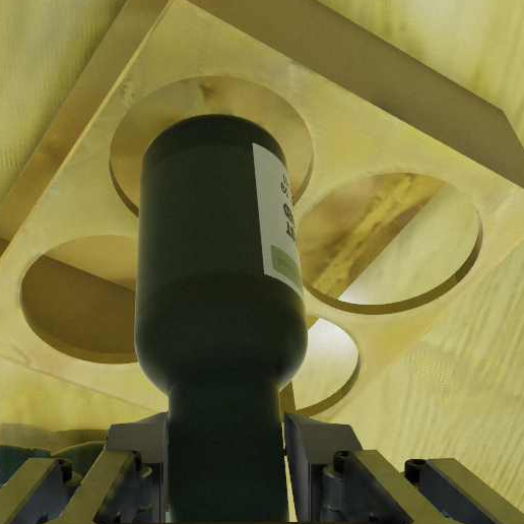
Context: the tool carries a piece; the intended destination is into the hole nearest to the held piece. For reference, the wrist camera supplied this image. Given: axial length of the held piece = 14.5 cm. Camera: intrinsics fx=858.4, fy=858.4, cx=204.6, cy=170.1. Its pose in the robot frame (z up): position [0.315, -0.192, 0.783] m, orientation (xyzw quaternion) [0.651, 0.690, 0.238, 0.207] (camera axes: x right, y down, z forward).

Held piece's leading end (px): (213, 159)
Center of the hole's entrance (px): (211, 164)
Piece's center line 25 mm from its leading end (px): (215, 218)
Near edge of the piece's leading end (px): (210, 110)
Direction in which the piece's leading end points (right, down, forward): [-0.02, -0.72, 0.69]
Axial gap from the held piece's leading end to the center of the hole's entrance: 7.4 mm
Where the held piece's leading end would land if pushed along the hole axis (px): (212, 146)
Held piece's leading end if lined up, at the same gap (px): (212, 177)
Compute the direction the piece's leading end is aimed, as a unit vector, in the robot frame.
[-0.16, -0.01, -0.99]
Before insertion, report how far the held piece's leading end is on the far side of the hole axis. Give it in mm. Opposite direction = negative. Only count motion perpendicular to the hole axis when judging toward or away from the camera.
-7.3
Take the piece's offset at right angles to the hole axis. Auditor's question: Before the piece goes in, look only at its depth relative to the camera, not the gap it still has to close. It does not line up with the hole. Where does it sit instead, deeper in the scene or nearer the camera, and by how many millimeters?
Nearer the camera, 7.3 mm
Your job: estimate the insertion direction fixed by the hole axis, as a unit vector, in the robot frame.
[0.00, 0.00, -1.00]
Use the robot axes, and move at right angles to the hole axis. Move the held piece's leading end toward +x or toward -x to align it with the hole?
+x
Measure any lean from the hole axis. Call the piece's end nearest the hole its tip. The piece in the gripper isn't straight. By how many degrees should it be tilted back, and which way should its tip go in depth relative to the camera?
9°, tip away from the camera
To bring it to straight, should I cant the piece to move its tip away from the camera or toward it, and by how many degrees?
Tip away from the camera, 9°
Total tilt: 9 degrees
